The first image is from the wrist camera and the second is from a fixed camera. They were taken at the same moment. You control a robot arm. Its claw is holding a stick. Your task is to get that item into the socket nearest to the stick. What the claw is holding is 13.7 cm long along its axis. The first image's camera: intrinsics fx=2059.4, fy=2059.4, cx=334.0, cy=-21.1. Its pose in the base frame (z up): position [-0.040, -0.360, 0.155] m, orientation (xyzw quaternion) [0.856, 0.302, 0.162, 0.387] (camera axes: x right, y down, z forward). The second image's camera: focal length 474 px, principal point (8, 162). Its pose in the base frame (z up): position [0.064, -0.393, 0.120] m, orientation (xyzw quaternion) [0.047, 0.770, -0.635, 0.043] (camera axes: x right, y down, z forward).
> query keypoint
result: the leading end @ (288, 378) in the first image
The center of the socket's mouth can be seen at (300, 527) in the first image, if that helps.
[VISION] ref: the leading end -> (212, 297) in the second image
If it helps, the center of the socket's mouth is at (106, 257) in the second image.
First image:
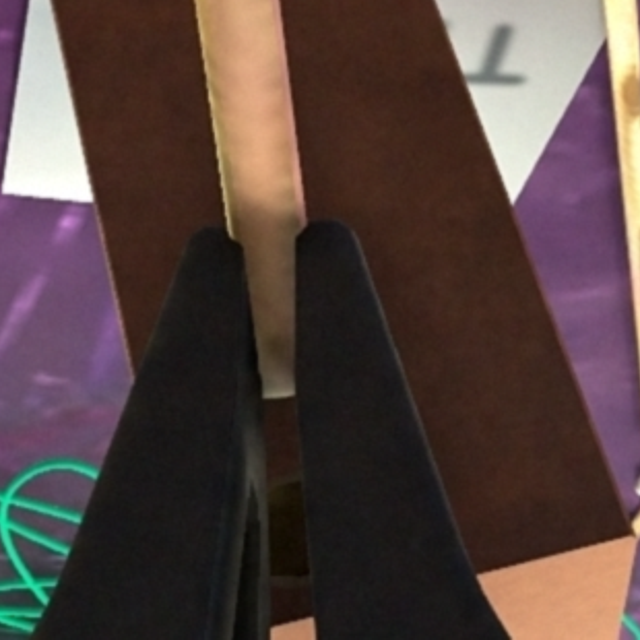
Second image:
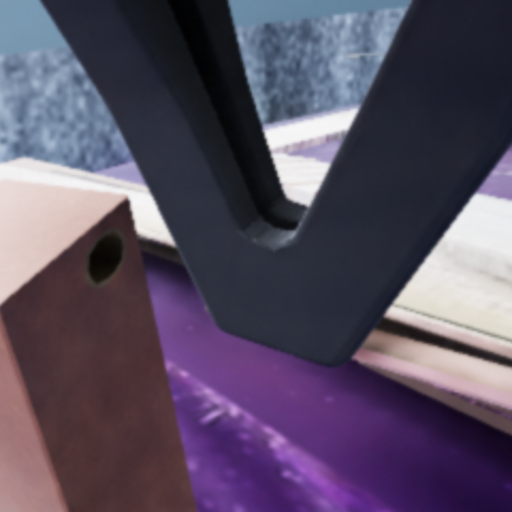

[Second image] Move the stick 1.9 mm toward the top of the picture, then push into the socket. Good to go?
Not yet. Tilt the stick's back end 3 deg to the near side, pivoting on its leading end. Then make that move, and push it straight in.
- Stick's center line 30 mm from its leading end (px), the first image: (249, 91)
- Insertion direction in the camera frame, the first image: [0.03, 0.65, 0.76]
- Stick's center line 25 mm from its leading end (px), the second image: (455, 371)
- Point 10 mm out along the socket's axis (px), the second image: (160, 270)
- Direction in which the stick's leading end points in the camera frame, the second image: [-0.70, -0.10, 0.71]
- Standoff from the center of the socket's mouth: 17.9 mm
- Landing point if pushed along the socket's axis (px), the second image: (107, 269)
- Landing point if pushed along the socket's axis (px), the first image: (298, 500)
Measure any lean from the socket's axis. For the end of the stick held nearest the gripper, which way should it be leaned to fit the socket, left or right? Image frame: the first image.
right
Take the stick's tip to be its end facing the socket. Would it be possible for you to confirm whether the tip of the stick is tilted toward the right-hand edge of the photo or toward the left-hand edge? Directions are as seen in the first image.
It is tilted toward the right-hand edge.
